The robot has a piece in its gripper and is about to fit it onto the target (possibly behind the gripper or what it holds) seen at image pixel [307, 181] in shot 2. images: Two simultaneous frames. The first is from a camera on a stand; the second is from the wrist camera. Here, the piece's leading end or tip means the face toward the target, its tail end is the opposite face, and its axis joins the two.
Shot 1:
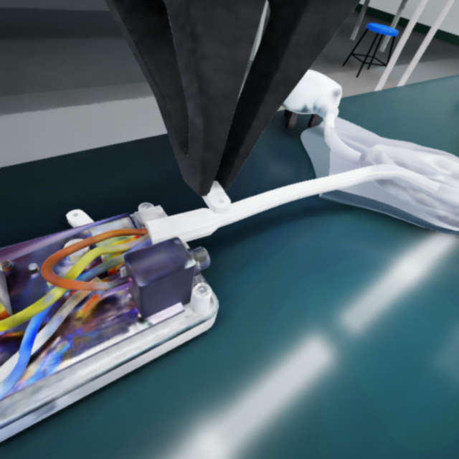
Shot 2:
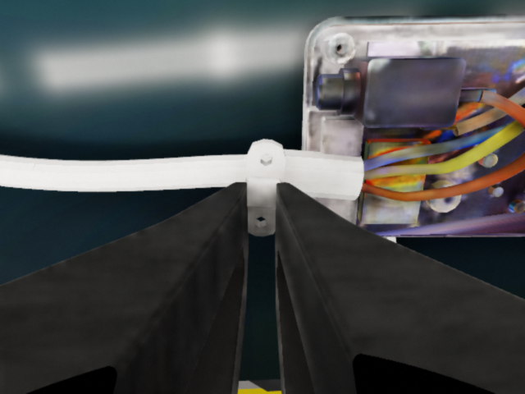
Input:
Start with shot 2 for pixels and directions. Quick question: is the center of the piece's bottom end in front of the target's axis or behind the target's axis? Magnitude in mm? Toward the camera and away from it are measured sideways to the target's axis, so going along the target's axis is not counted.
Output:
in front, 4.1 mm
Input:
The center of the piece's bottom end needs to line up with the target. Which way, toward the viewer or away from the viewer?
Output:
away
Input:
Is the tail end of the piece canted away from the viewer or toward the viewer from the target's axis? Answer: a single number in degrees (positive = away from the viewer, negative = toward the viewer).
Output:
-1
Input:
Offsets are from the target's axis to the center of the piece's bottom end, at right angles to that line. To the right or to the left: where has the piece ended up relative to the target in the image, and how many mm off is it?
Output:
To the left, 10.2 mm
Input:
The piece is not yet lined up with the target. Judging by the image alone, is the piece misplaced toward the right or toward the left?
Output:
Toward the left
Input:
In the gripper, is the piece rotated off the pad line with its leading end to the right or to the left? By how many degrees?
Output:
0 degrees
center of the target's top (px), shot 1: [182, 217]
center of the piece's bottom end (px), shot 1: [211, 195]
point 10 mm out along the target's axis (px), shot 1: [183, 198]
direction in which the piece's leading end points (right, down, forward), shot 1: [-0.17, 0.68, 0.72]
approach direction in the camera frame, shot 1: [-0.16, 0.69, 0.71]
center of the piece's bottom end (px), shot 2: [263, 187]
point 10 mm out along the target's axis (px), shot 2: [312, 197]
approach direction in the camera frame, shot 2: [0.02, -0.40, 0.92]
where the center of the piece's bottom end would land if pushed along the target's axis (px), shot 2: [264, 171]
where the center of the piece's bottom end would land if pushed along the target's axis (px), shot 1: [208, 214]
